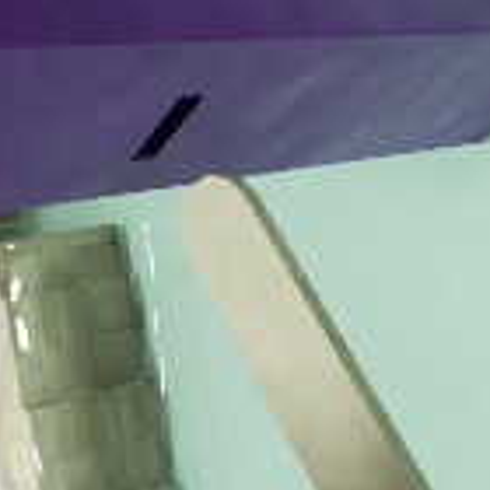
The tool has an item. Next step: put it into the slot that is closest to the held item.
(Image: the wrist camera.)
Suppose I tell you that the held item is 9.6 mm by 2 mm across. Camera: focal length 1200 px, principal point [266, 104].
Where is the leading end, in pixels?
[199, 184]

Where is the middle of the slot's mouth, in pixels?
[166, 128]

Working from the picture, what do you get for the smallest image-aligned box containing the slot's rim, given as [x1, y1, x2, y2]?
[130, 95, 204, 160]

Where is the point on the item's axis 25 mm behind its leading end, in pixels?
[328, 412]

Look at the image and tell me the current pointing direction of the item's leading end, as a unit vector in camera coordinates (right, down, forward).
[-0.48, -0.78, 0.40]

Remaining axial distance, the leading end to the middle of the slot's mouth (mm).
9.2 mm

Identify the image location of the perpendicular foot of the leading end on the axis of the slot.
[206, 201]

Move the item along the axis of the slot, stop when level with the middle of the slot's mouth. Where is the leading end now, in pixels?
[157, 109]

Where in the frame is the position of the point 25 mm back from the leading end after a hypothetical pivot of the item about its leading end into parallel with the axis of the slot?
[325, 413]

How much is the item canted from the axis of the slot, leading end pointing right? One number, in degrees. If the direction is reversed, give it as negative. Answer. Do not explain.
-1

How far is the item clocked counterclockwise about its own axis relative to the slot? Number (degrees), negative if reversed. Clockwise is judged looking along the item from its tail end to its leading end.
-5

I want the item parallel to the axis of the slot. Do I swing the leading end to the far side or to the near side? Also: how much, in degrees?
0°

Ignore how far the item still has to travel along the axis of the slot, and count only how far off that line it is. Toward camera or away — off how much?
5.0 mm toward the camera.

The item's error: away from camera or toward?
Toward the camera.

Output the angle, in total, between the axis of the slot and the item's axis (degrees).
1°
